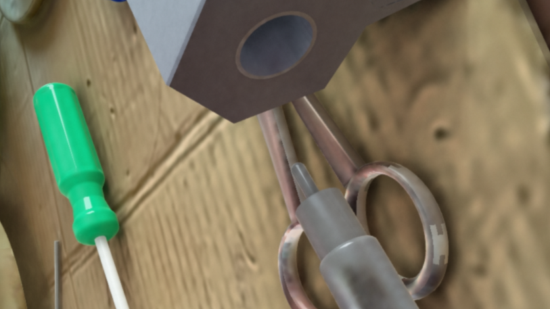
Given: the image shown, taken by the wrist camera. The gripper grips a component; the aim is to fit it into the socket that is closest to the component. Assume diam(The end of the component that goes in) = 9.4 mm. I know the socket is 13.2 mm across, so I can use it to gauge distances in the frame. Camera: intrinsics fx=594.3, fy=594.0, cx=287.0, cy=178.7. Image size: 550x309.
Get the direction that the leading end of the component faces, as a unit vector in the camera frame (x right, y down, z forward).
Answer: [-0.43, -0.78, 0.45]
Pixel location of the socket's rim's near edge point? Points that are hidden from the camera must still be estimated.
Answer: [264, 22]
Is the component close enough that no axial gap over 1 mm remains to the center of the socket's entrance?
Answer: No
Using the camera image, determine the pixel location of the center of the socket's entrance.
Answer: [276, 46]
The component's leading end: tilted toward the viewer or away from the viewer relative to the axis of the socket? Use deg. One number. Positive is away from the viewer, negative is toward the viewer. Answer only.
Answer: -0.4
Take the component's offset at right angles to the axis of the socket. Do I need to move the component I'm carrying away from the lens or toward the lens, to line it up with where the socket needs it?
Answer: I need to move it toward the lens.
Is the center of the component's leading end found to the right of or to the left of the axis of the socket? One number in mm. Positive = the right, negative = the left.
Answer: -7
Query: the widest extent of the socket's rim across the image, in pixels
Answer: 80
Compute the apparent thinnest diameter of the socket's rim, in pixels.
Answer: 50
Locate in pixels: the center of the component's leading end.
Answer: [295, 164]
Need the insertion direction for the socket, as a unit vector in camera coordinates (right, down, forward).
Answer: [-0.42, -0.79, 0.45]
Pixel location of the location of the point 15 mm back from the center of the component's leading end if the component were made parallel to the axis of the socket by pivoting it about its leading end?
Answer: [339, 244]
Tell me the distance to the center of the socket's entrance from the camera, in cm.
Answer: 10.0 cm
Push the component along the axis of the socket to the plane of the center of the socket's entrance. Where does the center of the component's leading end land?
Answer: [247, 77]
